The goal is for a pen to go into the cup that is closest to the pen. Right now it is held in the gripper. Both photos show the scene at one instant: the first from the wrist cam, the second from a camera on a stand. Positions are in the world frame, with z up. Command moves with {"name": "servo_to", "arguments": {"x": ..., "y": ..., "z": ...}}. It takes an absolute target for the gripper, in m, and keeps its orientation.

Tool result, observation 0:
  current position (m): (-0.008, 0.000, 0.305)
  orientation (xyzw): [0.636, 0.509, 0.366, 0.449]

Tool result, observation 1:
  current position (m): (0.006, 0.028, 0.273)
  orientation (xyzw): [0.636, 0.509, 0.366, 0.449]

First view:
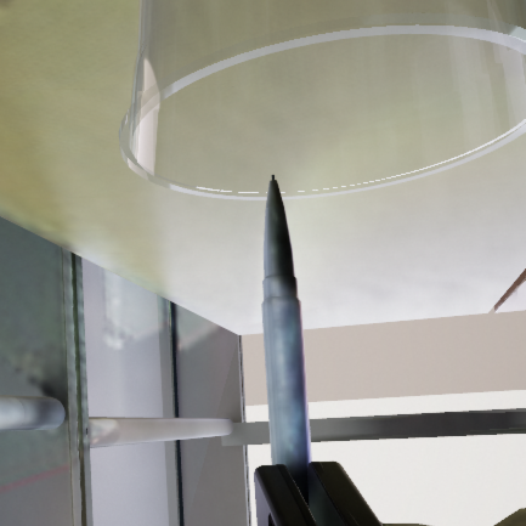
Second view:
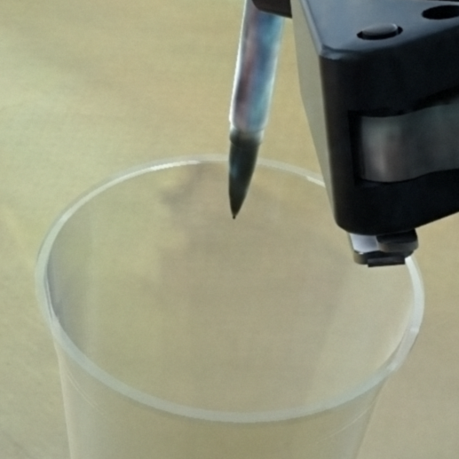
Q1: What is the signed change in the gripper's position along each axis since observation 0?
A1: (0.014, 0.028, -0.032)
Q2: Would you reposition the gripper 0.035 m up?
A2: {"name": "servo_to", "arguments": {"x": 0.006, "y": 0.028, "z": 0.308}}
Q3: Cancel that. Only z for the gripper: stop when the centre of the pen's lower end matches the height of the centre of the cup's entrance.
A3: {"name": "servo_to", "arguments": {"x": 0.006, "y": 0.028, "z": 0.269}}
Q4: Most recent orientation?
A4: [0.636, 0.509, 0.366, 0.449]
